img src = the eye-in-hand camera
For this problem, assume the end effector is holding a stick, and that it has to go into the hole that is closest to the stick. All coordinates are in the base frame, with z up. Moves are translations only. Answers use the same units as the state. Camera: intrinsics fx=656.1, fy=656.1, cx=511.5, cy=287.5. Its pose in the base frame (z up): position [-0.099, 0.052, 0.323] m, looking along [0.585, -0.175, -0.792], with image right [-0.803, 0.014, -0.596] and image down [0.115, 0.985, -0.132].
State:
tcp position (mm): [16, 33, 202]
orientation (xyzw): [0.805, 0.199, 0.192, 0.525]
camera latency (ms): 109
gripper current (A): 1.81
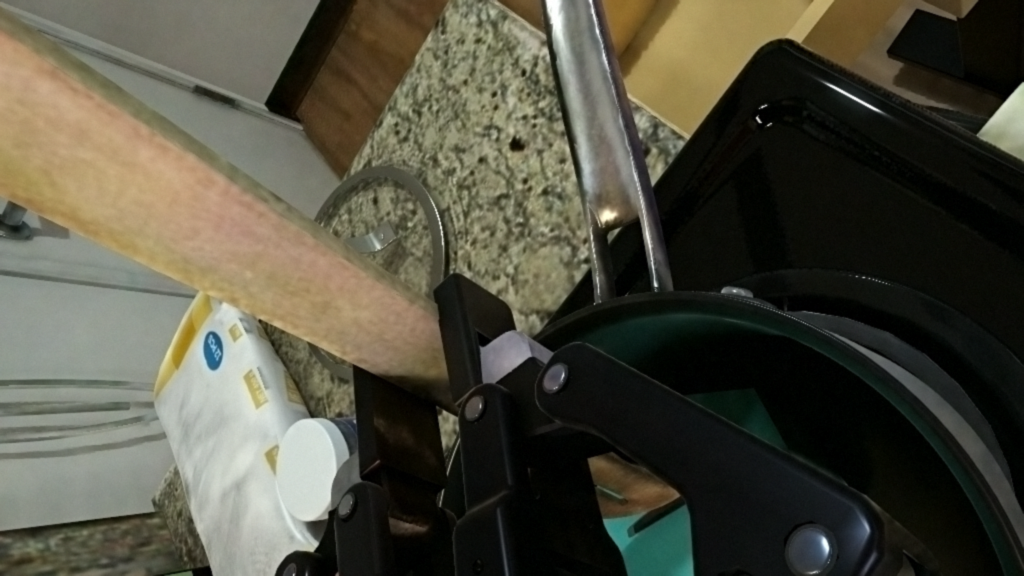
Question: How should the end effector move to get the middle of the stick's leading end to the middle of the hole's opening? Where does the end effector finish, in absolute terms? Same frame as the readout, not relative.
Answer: [16, 34, 197]
